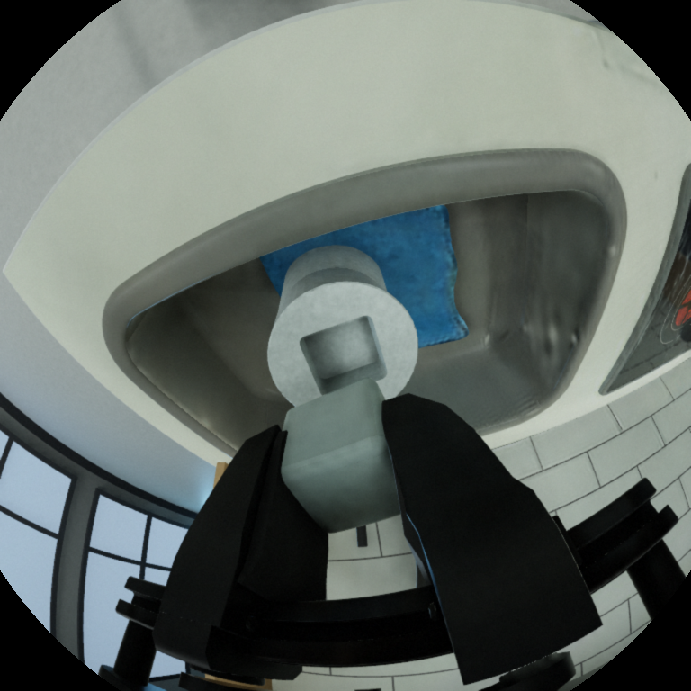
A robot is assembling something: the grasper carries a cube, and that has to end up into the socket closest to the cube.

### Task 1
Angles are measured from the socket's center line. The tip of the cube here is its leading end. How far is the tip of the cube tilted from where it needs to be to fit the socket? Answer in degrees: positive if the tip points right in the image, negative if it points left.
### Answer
+6°
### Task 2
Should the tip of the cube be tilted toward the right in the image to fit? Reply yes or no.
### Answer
no
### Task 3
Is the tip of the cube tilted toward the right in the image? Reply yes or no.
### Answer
yes
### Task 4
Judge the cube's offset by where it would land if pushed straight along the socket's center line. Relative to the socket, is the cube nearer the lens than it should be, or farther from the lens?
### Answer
Farther
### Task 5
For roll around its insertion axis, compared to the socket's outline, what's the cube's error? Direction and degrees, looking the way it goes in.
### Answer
Counterclockwise 9°
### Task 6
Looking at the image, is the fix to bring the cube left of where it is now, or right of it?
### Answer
The fix is to bring it right.
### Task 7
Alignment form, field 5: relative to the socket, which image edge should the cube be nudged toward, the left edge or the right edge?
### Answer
Right edge
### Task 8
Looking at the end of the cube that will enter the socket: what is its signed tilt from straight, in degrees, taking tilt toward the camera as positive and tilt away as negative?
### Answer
-2°
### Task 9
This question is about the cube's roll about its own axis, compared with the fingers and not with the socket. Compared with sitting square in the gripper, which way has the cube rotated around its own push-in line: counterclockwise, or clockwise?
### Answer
It has rotated counterclockwise, by 8 degrees.
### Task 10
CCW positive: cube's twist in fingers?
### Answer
+8°
